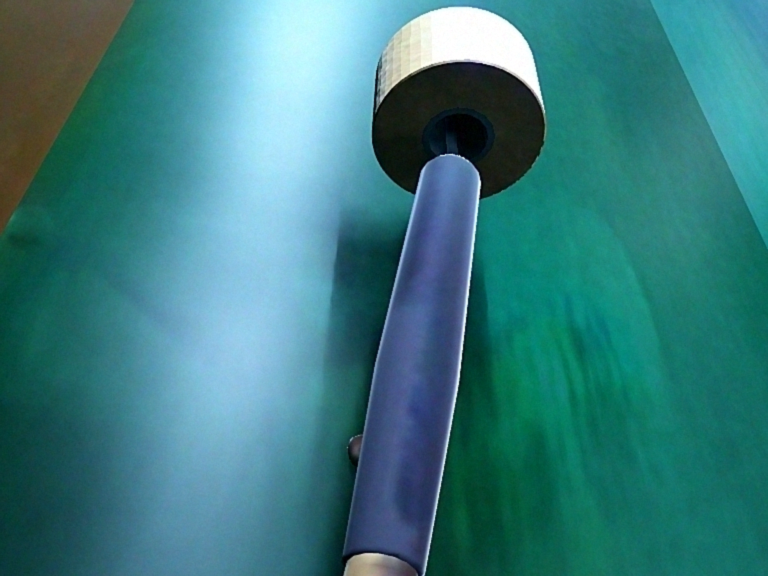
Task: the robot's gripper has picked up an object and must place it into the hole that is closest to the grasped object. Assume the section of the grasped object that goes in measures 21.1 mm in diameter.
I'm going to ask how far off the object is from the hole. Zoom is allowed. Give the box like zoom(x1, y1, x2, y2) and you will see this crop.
zoom(210, 50, 520, 360)
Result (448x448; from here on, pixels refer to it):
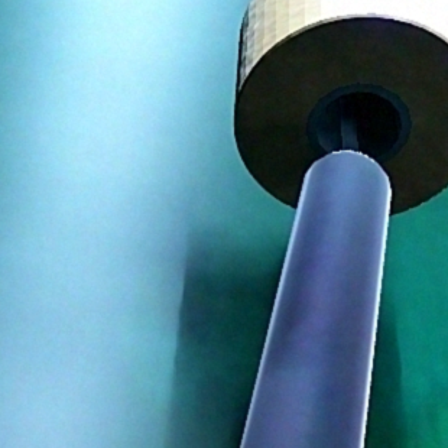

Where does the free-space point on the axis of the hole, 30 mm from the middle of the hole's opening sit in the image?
(363, 204)

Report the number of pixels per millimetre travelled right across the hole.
3.9

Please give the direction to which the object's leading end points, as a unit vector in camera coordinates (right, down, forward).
[0.16, -0.65, 0.75]

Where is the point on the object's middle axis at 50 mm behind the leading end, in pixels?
(325, 308)

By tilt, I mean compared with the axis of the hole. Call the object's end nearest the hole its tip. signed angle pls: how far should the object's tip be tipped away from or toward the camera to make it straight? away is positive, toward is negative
-9°

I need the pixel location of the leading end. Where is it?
(347, 182)

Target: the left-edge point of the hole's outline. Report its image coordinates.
(315, 131)

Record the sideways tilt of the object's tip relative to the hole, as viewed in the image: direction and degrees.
Right, 7°

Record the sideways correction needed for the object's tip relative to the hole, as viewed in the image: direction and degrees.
Left, 7°

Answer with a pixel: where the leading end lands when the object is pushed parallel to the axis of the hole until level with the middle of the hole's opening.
(345, 128)

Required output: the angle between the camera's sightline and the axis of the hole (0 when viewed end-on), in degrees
37°
